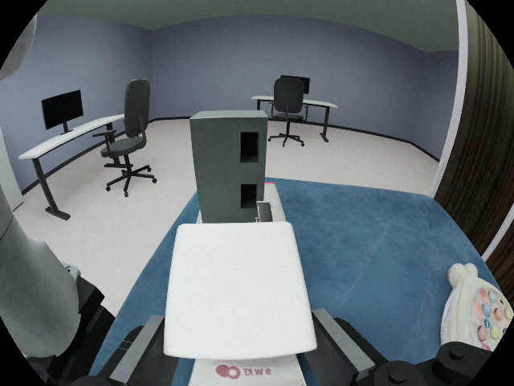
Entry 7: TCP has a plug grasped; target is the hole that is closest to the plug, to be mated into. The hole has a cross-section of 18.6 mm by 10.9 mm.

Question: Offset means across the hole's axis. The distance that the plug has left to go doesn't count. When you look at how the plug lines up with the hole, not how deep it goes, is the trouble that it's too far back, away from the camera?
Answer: No
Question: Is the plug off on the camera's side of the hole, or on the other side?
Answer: the camera's side
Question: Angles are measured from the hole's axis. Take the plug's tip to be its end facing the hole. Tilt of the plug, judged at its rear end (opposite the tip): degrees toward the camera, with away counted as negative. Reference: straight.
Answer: -14°
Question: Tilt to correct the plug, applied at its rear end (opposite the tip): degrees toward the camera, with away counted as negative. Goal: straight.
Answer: 14°
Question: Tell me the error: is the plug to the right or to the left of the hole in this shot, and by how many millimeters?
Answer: To the right, 7 millimeters
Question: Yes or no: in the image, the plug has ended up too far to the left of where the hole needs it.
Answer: No
